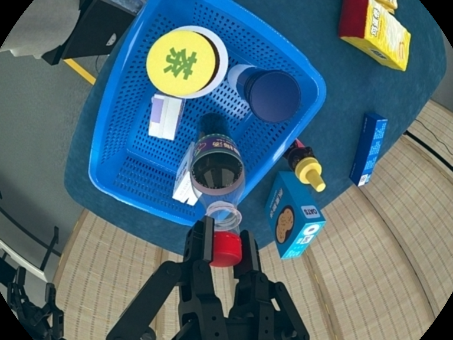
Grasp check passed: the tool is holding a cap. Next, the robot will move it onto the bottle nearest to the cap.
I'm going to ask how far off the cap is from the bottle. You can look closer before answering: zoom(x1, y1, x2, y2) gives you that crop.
zoom(170, 210, 270, 310)
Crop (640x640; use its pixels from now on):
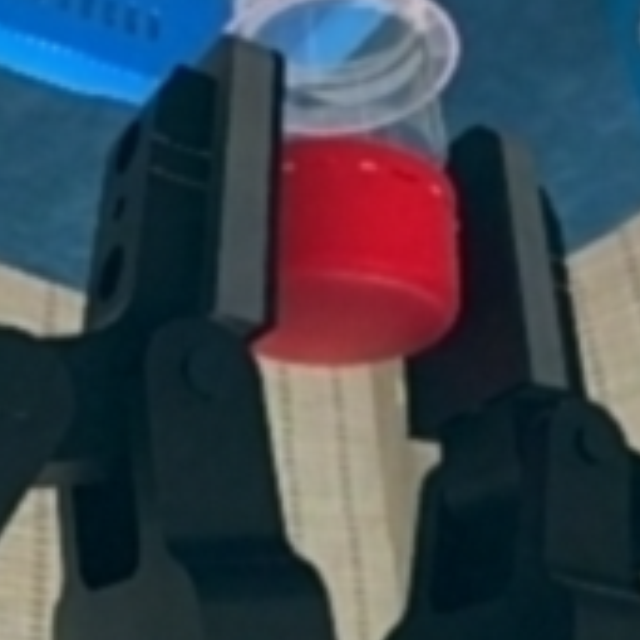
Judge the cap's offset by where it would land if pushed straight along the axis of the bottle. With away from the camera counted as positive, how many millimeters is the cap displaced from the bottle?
3 mm
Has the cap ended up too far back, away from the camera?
Yes
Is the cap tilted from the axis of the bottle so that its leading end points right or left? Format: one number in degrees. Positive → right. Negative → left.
5
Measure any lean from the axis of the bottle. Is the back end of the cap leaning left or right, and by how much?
Left, 5°
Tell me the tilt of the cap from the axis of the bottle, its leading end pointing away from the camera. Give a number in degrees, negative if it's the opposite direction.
0
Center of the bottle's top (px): (348, 165)
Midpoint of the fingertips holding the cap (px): (345, 165)
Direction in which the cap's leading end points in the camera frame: [-0.01, -0.59, 0.81]
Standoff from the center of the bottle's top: 4 mm
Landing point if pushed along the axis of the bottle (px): (328, 180)
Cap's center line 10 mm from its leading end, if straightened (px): (338, 273)
